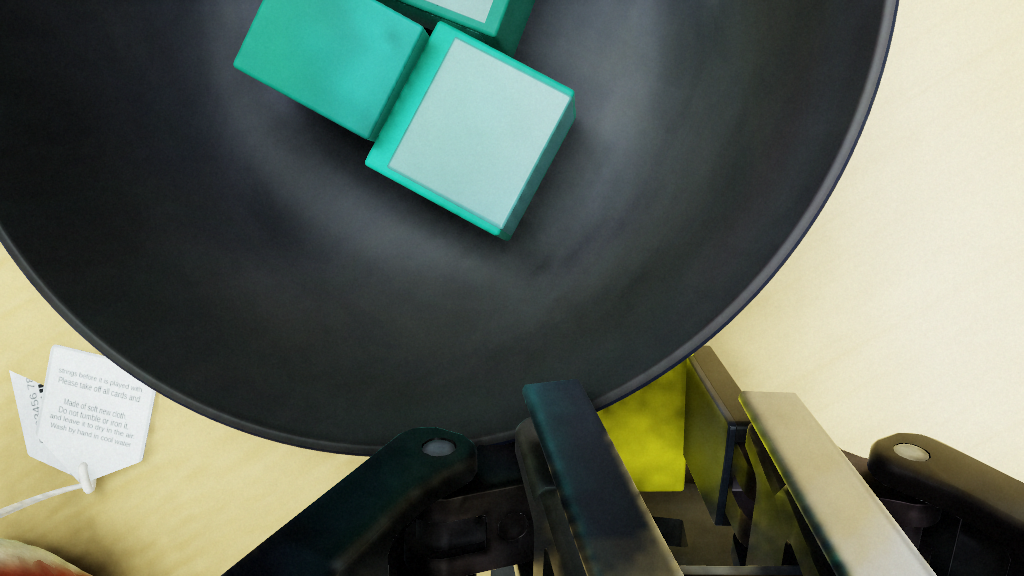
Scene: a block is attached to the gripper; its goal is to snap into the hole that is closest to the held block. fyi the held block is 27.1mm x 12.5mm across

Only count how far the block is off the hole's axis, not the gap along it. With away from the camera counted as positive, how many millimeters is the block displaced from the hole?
6 mm
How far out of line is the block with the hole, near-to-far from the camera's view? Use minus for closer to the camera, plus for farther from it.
+6 mm
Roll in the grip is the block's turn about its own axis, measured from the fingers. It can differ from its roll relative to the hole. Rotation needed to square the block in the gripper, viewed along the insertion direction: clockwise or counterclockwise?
Clockwise
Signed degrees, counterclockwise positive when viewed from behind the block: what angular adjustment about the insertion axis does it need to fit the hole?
-17.4
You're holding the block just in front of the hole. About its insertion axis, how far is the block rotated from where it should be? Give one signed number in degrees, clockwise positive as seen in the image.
-17.4°
